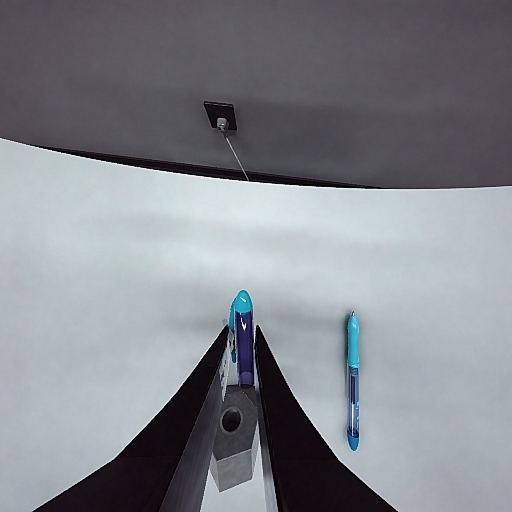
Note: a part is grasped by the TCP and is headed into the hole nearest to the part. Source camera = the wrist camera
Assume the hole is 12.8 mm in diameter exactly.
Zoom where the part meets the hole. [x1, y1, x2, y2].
[170, 290, 340, 460]
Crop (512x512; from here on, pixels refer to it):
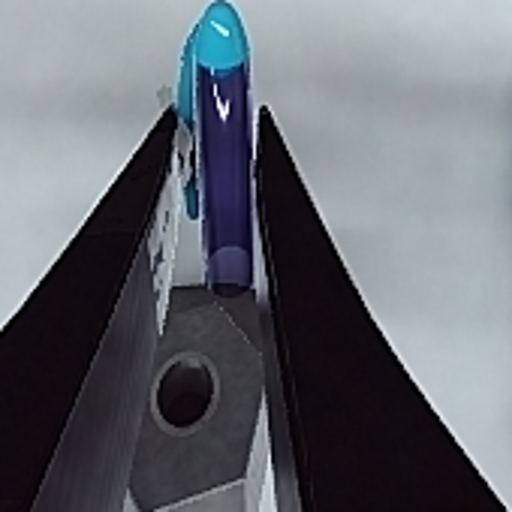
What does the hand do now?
Swing the part's tail end 4° away from the viewer, pivoting on its leading end. Move the part 11 mm to the left and 1 mm toward the viewer. Then push it straight in.
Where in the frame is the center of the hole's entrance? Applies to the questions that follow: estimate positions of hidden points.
(185, 390)
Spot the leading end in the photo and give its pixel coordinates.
(230, 269)
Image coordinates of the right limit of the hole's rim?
(213, 384)
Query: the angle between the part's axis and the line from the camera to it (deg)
35°
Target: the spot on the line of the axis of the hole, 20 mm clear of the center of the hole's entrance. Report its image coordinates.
(181, 322)
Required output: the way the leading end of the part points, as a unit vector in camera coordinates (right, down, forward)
[0.01, 0.96, 0.28]
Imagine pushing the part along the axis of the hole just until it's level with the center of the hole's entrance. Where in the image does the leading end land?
(233, 374)
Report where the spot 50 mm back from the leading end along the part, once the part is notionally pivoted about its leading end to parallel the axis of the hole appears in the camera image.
(223, 68)
